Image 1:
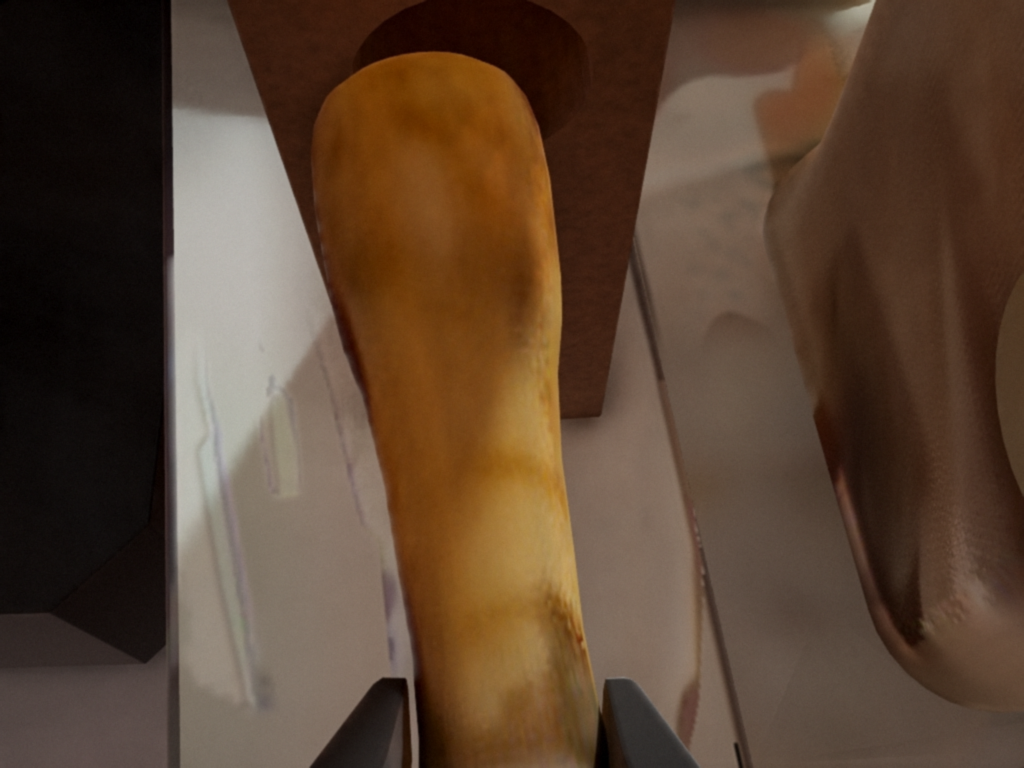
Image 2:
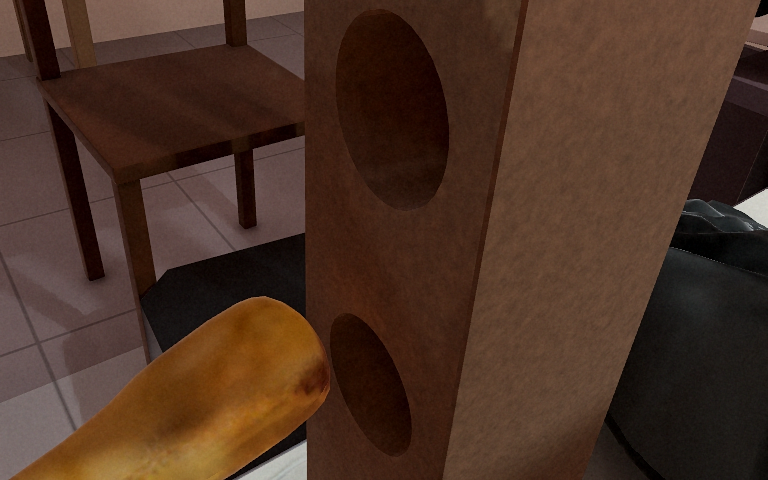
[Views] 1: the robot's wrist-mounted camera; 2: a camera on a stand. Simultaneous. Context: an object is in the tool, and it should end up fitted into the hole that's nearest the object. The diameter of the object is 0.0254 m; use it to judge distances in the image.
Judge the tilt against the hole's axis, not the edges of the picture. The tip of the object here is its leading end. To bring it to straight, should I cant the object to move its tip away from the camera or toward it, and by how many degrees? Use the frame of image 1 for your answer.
Tip away from the camera, 16.1°

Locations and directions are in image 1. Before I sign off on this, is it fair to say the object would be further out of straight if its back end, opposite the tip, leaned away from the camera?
Yes

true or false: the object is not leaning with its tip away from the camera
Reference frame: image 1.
true

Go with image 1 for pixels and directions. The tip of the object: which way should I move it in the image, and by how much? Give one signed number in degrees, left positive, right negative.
-4.6°

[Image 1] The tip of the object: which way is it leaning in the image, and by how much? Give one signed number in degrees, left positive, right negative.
4.6°

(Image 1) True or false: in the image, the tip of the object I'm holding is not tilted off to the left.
False

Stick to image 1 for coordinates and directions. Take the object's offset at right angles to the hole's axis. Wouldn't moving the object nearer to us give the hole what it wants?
No

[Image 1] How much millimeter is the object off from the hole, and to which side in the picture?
6.5 mm to the left

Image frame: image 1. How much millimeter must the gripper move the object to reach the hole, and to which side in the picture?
6.5 mm to the right

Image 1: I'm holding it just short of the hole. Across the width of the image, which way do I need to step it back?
To the right.
